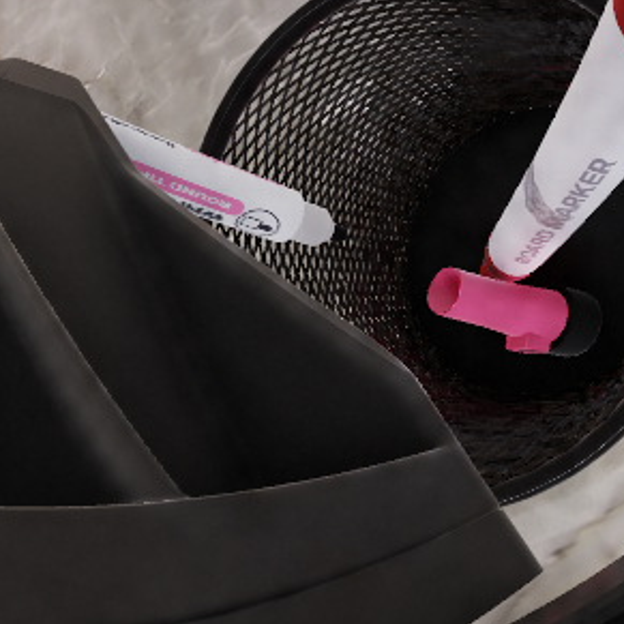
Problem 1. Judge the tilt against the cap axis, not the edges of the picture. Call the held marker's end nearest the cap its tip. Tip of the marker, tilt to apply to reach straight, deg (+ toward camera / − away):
8°
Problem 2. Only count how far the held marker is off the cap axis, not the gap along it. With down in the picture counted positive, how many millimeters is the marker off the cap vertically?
-4.5 mm
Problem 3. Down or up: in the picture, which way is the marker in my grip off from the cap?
up
